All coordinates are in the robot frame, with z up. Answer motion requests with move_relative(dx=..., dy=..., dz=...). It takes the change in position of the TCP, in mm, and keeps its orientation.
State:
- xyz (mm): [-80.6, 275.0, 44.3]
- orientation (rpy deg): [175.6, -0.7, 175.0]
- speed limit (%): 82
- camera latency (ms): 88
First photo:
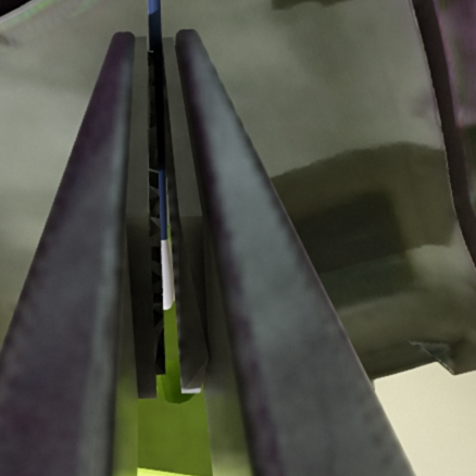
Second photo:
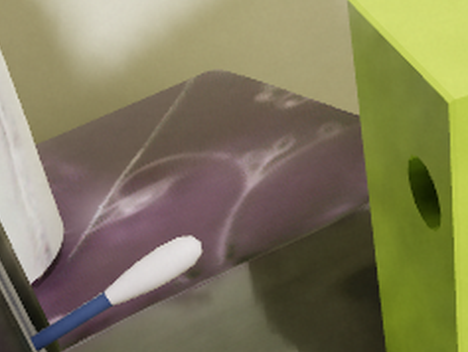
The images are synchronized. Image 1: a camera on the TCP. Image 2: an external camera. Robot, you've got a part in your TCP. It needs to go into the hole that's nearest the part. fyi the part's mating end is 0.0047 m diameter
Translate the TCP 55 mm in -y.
move_relative(dx=0.0, dy=-55.0, dz=0.0)
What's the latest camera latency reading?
88 ms
